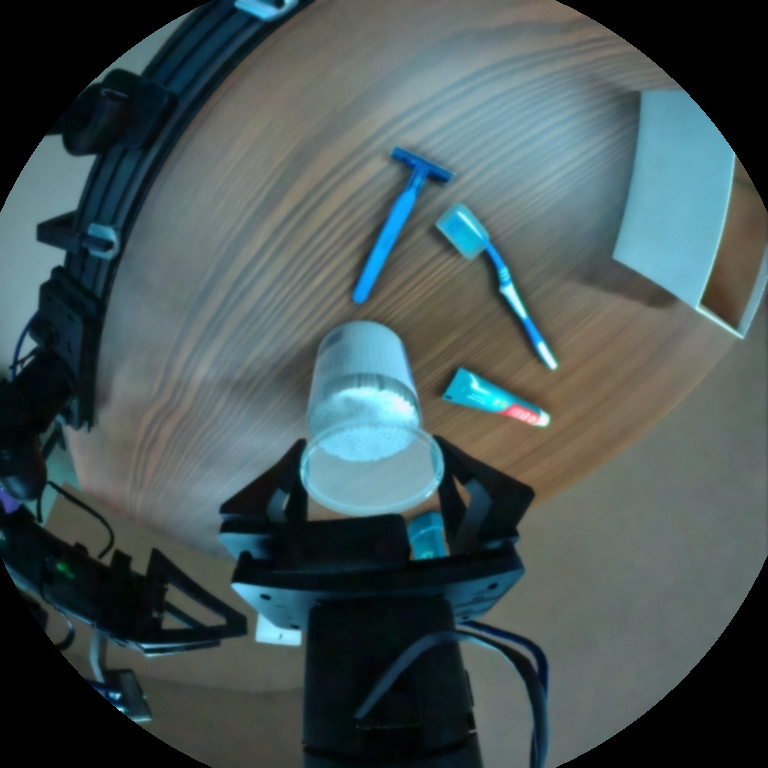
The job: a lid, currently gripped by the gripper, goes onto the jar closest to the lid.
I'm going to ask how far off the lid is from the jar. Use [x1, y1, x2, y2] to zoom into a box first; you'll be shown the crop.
[220, 280, 480, 540]
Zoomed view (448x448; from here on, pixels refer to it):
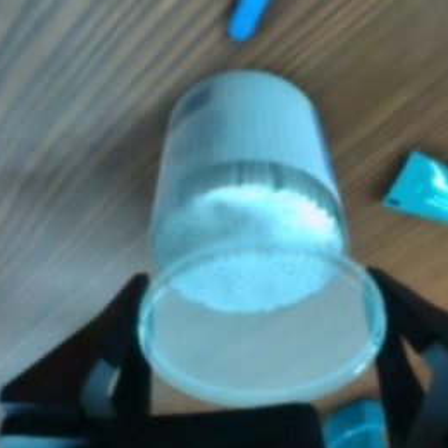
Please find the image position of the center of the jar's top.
[249, 258]
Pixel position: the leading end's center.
[262, 330]
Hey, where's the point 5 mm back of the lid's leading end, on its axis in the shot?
[263, 342]
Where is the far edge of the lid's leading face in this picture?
[265, 395]
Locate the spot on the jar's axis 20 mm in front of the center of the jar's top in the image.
[251, 301]
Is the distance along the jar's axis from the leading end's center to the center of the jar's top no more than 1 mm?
no
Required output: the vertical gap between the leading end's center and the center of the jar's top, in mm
32.1
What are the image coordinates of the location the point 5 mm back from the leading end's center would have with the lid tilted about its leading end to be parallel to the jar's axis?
[263, 343]
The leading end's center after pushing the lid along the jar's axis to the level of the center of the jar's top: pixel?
[257, 258]
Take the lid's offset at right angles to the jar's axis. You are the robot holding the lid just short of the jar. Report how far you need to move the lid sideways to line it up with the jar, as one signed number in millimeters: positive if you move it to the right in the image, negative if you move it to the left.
-2.9 mm
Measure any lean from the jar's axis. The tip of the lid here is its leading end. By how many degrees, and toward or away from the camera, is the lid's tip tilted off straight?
6 degrees, away from the camera.
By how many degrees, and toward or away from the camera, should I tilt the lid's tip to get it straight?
6 degrees, toward the camera.
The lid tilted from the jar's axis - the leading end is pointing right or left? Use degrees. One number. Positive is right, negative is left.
+1
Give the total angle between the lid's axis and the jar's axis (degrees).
6
